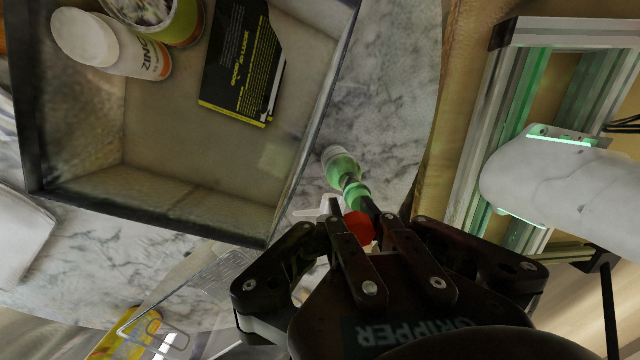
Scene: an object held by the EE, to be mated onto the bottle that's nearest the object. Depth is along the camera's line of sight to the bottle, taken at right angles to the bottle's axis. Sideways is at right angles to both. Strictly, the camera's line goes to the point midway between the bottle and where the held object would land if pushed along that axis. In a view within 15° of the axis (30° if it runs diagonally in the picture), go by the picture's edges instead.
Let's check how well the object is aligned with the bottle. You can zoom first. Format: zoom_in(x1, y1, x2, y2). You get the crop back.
zoom_in(300, 180, 400, 280)
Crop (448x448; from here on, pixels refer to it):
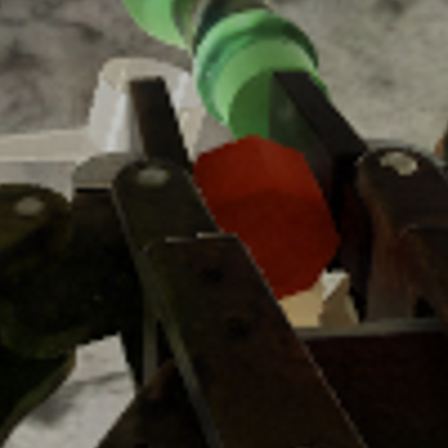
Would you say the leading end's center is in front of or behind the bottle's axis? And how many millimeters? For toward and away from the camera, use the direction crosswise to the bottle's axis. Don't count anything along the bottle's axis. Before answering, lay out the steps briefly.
Leading end at (247, 197), bottle at (279, 112)
Gap along the axis ≈ 32.6 mm
Pushed straight on, it lands at (206, 104)
Its miss has a component of 39.1 px toward the viewer
Scale that way ≈ 4.15 px/mm
Offset = 39.1 / 4.15 = 9.4 mm
Final answer: In front, 9.4 mm
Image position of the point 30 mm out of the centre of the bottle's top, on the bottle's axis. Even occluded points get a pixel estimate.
(329, 196)
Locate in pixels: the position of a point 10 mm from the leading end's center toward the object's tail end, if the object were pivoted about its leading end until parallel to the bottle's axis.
(263, 234)
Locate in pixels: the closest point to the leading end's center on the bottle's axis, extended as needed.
(335, 205)
